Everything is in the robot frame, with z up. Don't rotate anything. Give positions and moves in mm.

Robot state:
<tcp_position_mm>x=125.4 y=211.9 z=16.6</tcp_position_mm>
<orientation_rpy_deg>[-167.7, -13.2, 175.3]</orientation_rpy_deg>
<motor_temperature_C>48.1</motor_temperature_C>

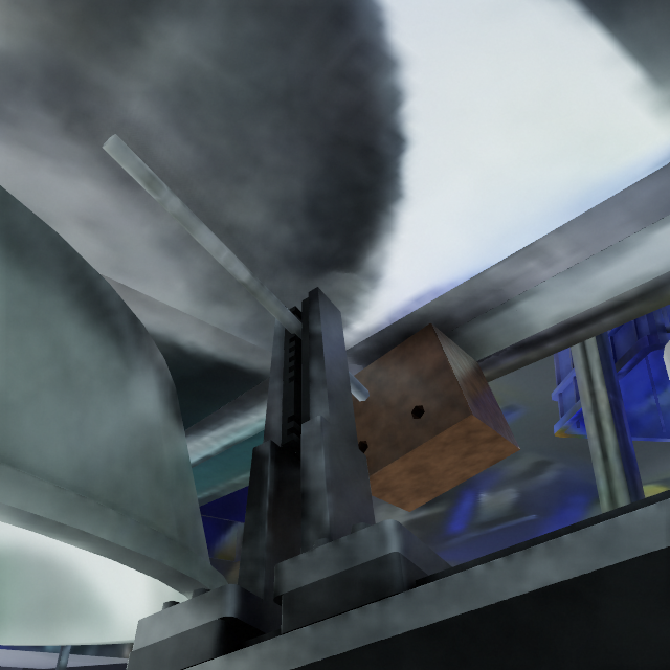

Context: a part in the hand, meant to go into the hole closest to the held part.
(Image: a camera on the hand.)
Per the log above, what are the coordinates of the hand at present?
x=125.4 y=211.9 z=16.6
